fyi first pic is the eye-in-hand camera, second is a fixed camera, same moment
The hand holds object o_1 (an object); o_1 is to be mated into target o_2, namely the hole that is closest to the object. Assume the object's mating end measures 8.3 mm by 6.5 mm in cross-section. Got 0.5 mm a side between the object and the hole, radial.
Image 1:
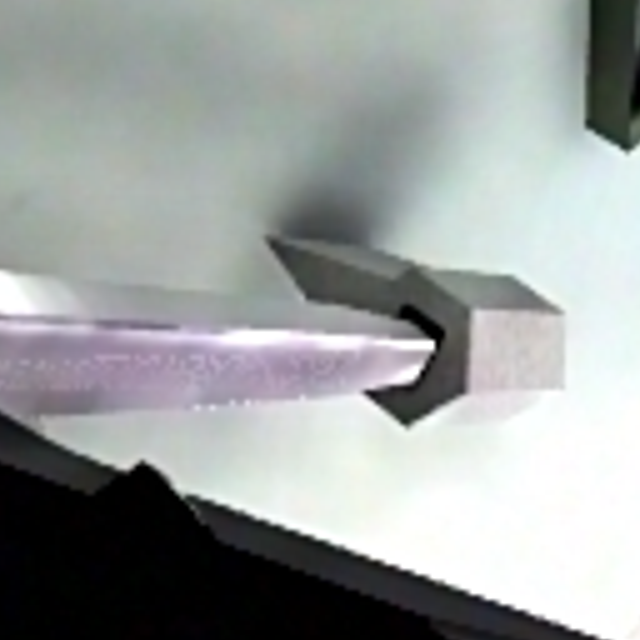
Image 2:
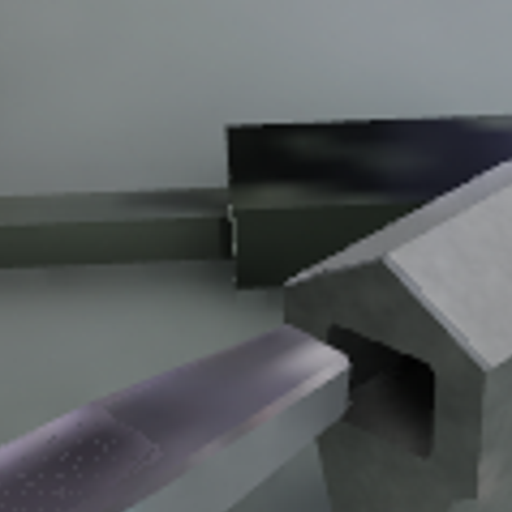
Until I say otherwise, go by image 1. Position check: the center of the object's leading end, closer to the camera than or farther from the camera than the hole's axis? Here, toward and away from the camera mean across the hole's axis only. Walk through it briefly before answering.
Image 1: leading end at (411, 352), hole at (408, 347)
Image 2: leading end at (314, 369), hole at (379, 391)
Let g be the gap along the axis, d the offset away from image 1's camera, and s the offset downward in image 1
s ≈ 0.5 mm
In image 1 it looks -0.3 mm out along the axis: 0.55 g + 0.83 d = -0.3
In image 2 it looks 2.8 mm out along the axis: 0.75 g + 0.14 d - 0.64 s = 2.8
Solving: g = 4.8 mm, d = -3.6 mm
So: Closer
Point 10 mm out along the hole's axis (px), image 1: (361, 347)
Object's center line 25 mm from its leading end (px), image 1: (279, 350)
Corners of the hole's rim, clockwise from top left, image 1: (404, 299), (447, 332), (413, 396), (371, 363)
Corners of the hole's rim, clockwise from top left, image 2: (327, 319), (435, 366), (431, 462), (327, 413)
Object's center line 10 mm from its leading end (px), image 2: (205, 433)
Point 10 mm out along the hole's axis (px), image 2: (278, 454)
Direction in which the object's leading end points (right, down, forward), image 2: [0.67, -0.47, 0.58]
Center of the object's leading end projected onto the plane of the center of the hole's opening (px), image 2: (362, 340)
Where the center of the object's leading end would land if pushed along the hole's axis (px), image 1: (433, 352)
